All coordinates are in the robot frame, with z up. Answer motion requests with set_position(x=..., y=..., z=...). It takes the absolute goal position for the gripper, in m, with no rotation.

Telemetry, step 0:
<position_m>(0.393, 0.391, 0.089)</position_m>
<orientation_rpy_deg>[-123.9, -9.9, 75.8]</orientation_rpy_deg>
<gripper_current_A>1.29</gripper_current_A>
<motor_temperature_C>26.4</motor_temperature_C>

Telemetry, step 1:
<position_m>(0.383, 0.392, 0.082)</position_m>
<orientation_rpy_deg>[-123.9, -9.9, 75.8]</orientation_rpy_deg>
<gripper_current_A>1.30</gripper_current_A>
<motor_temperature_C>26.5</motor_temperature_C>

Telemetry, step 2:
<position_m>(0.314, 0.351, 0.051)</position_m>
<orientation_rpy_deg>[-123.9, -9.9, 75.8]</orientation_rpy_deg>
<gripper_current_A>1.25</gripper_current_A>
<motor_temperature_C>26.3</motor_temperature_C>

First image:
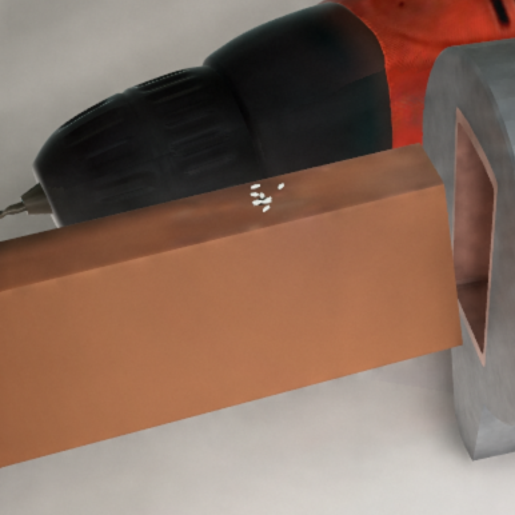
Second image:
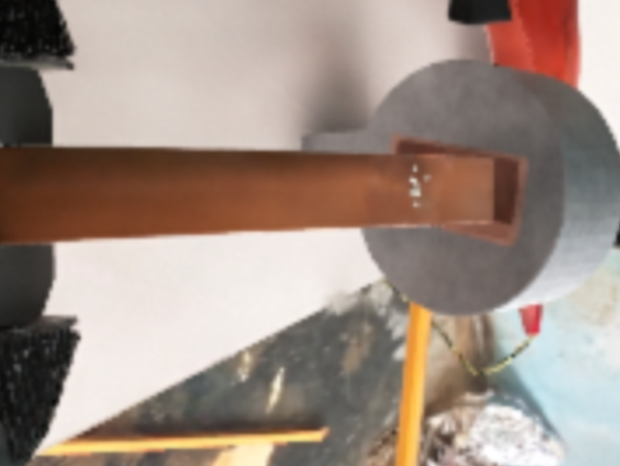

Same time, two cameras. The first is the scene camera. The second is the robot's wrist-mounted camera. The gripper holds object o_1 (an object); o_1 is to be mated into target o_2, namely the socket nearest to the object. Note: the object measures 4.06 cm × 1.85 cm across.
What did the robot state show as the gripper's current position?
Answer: (0.314, 0.351, 0.051)
